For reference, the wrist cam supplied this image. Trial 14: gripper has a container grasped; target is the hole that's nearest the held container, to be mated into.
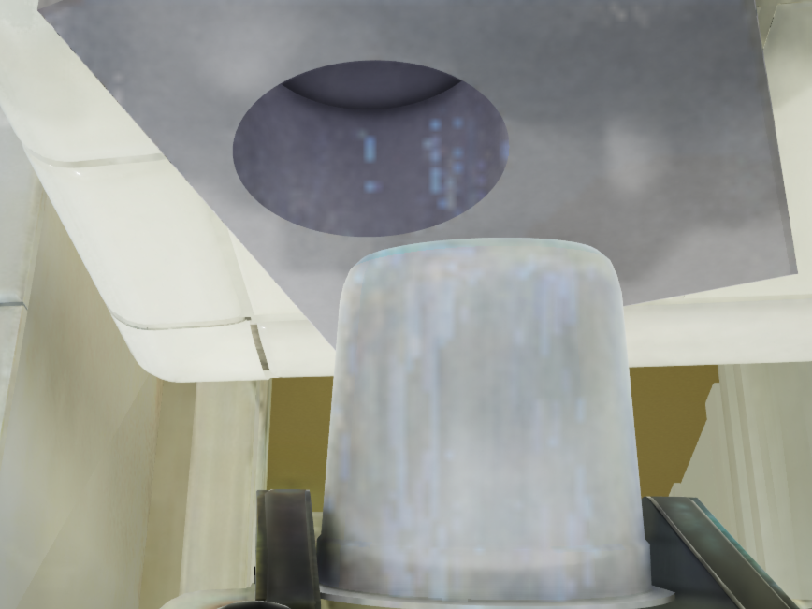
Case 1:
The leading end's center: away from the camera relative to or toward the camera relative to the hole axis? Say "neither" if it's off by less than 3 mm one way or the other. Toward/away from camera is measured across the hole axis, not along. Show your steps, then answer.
Leading end at [476, 260], hole at [368, 158]
Gap along the axis ≈ 25.6 mm
Pushed straight in, it lands at [473, 114]
Its miss has a component of 38.9 px toward the camera
Scale that way ≈ 4.29 px/mm
Offset = 38.9 / 4.29 = 9.1 mm
So: Toward
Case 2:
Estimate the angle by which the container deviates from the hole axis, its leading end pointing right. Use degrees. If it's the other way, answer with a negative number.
0
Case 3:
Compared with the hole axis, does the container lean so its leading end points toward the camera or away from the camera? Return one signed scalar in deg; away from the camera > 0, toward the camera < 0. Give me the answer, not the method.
-24
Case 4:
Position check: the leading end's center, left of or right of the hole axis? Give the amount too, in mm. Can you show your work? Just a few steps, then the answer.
Leading end at [476, 260], hole at [368, 158]
Gap along the axis ≈ 25.6 mm
Pushed straight in, it lands at [473, 114]
Its miss has a component of 104.9 px right
Scale that way ≈ 6.65 px/mm
Offset = 104.9 / 6.65 = 15.8 mm
So: 15.8 mm right
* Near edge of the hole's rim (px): [362, 60]
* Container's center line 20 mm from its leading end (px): [477, 404]
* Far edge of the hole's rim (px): [373, 236]
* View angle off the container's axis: 80°
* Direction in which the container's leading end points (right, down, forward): [0.00, -1.00, 0.01]
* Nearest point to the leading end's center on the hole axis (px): [365, 297]
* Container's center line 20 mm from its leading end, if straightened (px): [479, 388]
